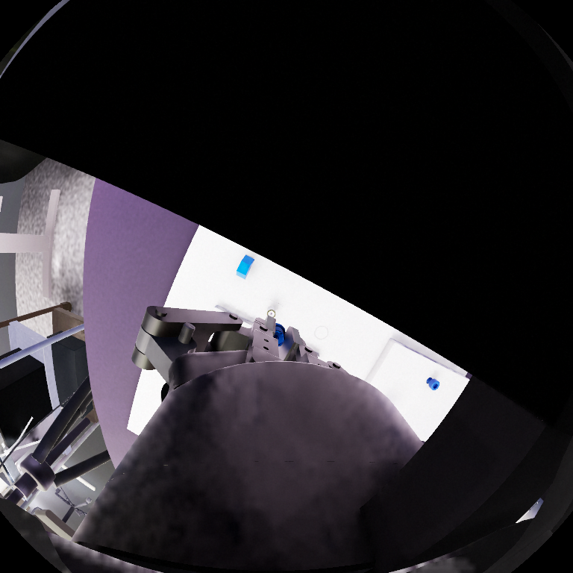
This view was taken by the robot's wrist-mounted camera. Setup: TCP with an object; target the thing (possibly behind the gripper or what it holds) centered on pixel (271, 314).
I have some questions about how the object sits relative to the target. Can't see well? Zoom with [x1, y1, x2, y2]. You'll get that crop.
[220, 280, 320, 380]
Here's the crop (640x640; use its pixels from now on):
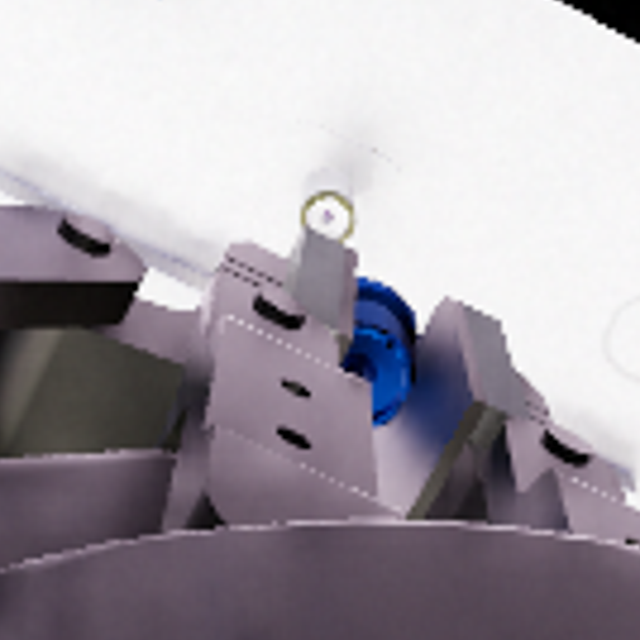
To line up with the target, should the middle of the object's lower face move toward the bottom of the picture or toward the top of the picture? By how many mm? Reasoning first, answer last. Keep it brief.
Leading end at [361, 330], target at [327, 221]
Gap along the axis ≈ 37.7 mm
Pushed straight on, it lands at [356, 251]
Its miss has a component of 30.5 px toward the bottom of the picture
Scale that way ≈ 6.8 px/mm
Offset = 30.5 / 6.8 = 4.5 mm
So: up, 4.5 mm
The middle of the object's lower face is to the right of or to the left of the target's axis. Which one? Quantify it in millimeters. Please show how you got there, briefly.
Leading end at [361, 330], target at [327, 221]
Gap along the axis ≈ 37.7 mm
Pushed straight on, it lands at [356, 251]
Its miss has a component of 28.7 px to the right
Scale that way ≈ 7.02 px/mm
Offset = 28.7 / 7.02 = 4.1 mm
So: right, 4.1 mm
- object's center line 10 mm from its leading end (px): [358, 361]
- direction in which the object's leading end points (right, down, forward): [-0.01, -0.18, 0.98]
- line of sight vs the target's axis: 14 degrees
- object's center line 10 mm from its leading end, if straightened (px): [362, 356]
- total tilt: 4 degrees
